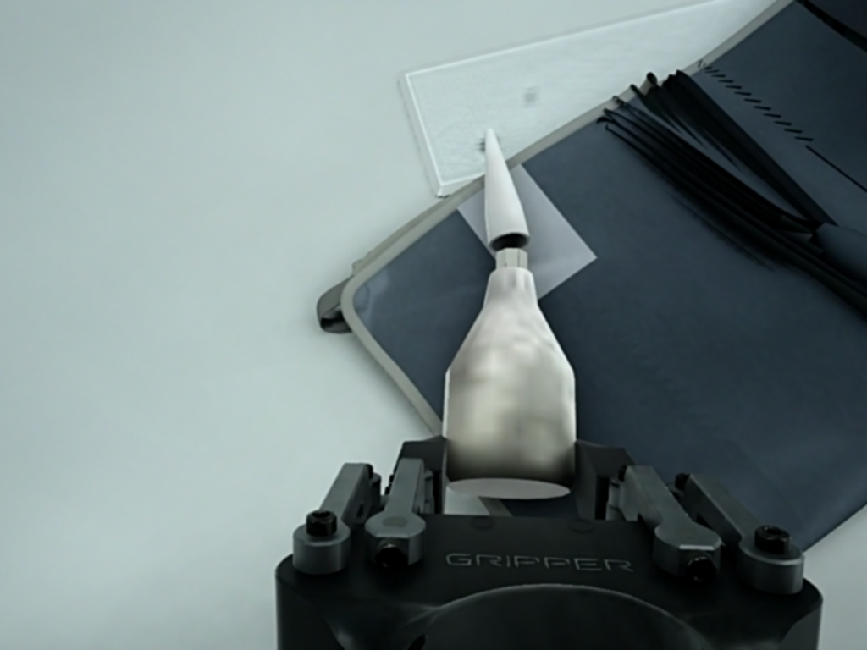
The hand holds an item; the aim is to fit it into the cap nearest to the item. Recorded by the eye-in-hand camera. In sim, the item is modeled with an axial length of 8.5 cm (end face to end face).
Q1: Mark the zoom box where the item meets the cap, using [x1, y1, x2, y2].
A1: [450, 210, 610, 370]
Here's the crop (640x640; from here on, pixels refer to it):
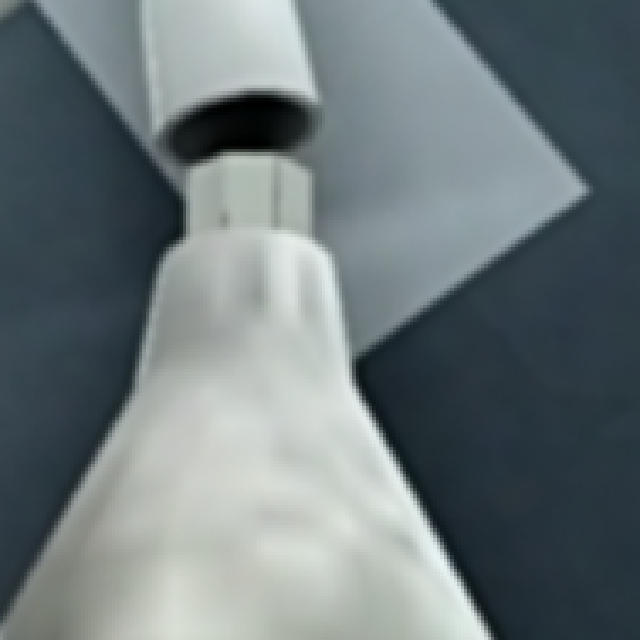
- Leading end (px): [248, 182]
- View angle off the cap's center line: 62°
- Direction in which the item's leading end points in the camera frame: [0.06, -0.92, 0.38]
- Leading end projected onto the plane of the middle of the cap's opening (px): [239, 135]
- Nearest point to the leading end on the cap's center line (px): [247, 179]
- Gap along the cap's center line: 5 mm
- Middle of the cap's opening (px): [238, 131]
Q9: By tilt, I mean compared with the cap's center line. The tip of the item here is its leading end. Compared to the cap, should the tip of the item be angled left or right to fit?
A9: Left.
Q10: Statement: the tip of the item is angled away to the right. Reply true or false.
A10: true
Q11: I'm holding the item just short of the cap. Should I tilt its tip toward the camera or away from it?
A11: Toward the camera.
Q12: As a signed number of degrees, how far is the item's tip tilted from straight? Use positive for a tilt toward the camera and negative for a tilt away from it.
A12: -2°
